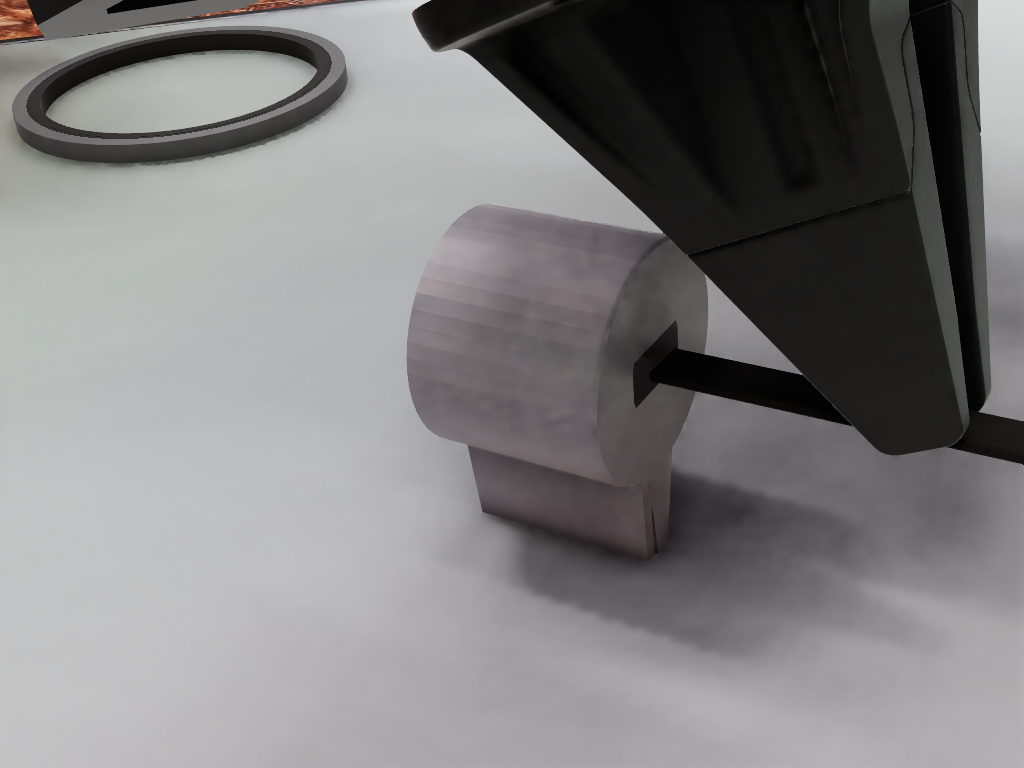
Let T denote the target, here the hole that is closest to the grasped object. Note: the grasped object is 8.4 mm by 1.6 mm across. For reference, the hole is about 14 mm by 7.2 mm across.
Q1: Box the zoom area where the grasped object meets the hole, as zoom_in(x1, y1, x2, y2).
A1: zoom_in(570, 240, 880, 550)
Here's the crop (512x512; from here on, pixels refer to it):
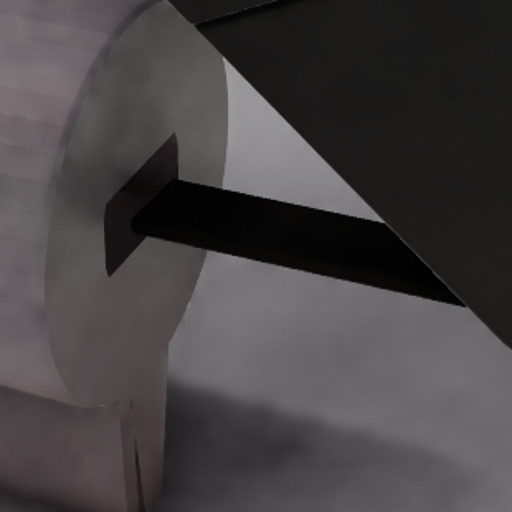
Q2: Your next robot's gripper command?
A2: Turn the grasped object 5° counterclockwise, as seen from its rear end. Then push it straight in.
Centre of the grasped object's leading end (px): (150, 204)
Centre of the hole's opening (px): (142, 204)
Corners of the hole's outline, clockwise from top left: (177, 128), (178, 201), (106, 281), (103, 206)
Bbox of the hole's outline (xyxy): [103, 128, 178, 281]
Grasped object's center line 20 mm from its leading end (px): (379, 254)
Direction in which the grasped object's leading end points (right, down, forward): [-0.87, -0.21, 0.45]
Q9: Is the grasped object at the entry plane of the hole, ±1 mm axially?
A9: Yes
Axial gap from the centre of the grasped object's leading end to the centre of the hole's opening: 0.8 mm
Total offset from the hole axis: 0.2 mm
